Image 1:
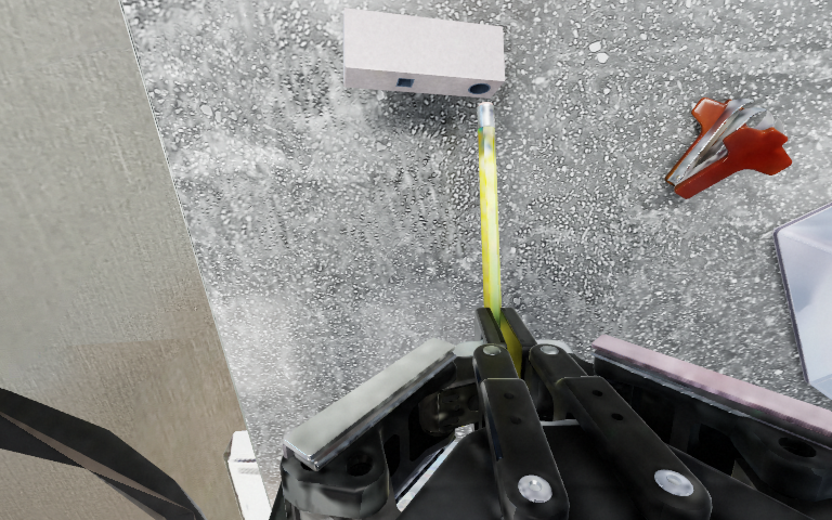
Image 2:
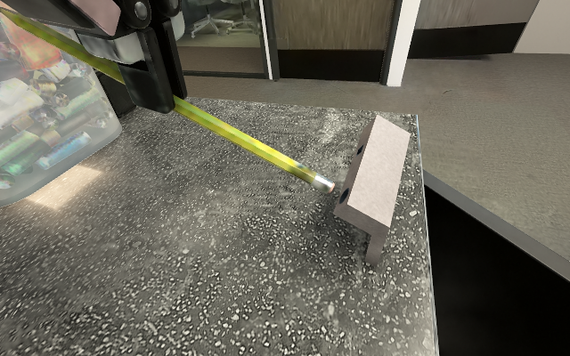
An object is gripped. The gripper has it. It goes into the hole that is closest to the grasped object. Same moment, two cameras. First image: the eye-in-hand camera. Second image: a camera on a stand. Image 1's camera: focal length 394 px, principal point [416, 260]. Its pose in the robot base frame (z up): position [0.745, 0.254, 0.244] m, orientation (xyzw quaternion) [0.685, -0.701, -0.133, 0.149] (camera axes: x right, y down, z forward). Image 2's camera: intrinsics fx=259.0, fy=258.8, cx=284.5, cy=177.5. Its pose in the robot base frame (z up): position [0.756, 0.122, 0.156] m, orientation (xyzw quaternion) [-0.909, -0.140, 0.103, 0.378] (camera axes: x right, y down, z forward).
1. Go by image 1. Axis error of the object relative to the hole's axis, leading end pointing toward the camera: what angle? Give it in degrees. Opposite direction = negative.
1

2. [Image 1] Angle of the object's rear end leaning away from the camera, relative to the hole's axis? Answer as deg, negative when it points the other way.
1

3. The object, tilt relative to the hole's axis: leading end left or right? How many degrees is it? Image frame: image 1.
0°

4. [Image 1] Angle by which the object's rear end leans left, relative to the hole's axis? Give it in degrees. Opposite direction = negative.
0

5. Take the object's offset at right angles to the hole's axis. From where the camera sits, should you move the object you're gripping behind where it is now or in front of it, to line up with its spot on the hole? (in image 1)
Behind

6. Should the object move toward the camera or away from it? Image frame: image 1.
away
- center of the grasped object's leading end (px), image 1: [484, 104]
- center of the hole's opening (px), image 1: [479, 88]
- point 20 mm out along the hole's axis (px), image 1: [480, 131]
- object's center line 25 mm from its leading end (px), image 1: [486, 159]
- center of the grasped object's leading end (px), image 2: [332, 188]
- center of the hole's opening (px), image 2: [344, 195]
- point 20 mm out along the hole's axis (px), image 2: [312, 178]
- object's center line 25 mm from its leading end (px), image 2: [291, 165]
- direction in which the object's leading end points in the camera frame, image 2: [0.88, 0.48, 0.04]
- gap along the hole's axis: 8.4 mm
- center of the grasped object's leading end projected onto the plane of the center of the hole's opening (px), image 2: [345, 195]
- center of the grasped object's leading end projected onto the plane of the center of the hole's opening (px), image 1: [483, 86]
